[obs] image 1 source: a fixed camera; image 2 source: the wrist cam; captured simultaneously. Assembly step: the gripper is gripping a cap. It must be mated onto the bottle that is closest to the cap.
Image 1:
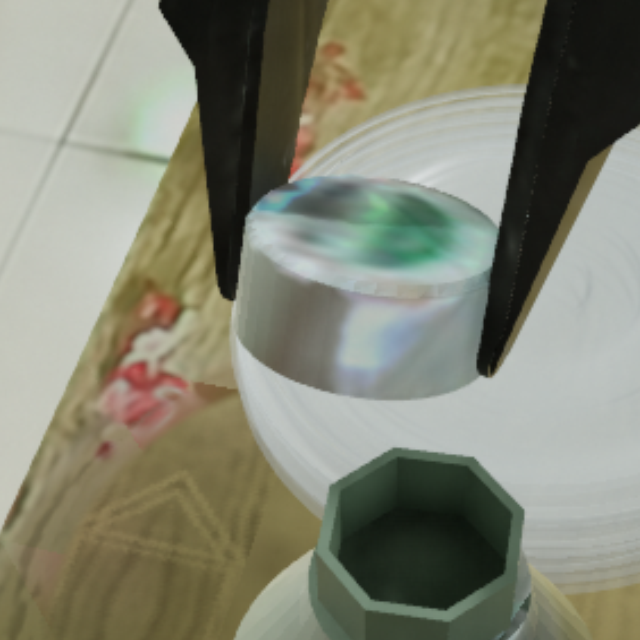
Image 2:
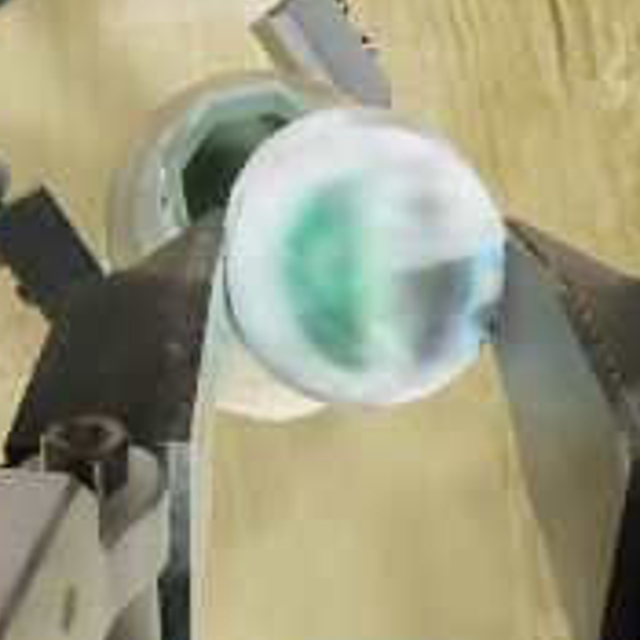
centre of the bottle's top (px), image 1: [420, 530]
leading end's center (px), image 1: [361, 338]
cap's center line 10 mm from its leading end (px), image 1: [373, 261]
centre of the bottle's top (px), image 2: [257, 173]
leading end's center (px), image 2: [355, 239]
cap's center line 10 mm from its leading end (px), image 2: [362, 264]
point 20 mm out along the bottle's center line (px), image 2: [254, 137]
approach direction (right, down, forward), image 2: [0.02, 0.06, 1.00]
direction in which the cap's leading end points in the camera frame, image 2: [0.02, -0.35, 0.93]
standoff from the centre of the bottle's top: 19 mm
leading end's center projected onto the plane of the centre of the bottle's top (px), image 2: [345, 260]
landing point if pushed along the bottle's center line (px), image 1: [361, 432]

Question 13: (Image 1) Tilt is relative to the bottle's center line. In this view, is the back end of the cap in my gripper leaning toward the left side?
No

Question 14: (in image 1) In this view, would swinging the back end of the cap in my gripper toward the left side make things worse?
No

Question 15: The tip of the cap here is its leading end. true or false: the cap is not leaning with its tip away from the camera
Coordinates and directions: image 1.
true

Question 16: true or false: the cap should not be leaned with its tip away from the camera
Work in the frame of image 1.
false

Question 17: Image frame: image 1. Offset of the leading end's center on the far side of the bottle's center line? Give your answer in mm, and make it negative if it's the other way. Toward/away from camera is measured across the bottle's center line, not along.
14

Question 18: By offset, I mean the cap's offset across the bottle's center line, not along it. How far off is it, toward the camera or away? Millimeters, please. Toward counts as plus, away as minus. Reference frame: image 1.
-14 mm

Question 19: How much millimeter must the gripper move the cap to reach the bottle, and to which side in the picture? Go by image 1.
7 mm to the right
